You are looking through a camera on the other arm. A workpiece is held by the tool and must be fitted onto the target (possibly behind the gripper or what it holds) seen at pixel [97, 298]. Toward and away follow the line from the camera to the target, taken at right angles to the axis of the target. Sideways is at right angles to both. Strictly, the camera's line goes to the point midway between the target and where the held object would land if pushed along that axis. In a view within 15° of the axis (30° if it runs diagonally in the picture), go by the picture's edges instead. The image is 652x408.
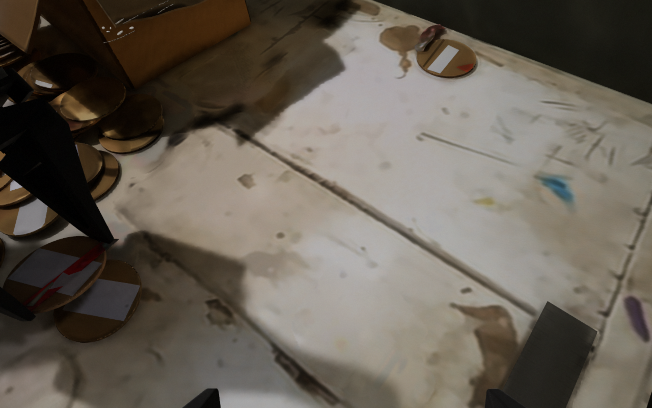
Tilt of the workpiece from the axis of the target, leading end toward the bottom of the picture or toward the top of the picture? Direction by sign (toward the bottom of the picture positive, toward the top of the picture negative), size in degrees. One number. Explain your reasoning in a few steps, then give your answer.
Leading end at [57, 272]
10 mm back along its center line: [47, 261]
If it were straight, that would be at [46, 265]
The difference has a component of 4.2 px toward the top of the picture
At about 2.0 px/mm, that's 4.2 / 2.0 = 2.1 mm
Its tail end leans asin(2.1 / 10) = 12° that way, so its leading end points toward the bottom of the picture
=> 12
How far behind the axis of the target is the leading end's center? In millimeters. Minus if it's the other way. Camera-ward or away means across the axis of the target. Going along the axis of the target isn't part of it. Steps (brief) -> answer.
Leading end at [57, 272], target at [97, 298]
Gap along the axis ≈ 32.0 mm
Pushed straight on, it lands at [86, 291]
Its miss has a component of 12.3 px away from the viewer
Scale that way ≈ 1.26 px/mm
Offset = 12.3 / 1.26 = 9.8 mm
=> 9.8
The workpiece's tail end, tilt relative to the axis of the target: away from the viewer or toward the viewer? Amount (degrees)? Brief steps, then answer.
If it were straight, the workpiece would be seen about 43° from end-on
It's seen about 52° from end-on
Its tail end leans 52 - 43 = 9° away from the viewer, so its leading end points toward the viewer
=> Away, 9°
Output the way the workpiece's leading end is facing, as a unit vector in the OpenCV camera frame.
[0.06, 0.73, 0.68]
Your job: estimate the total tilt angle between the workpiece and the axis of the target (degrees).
15°
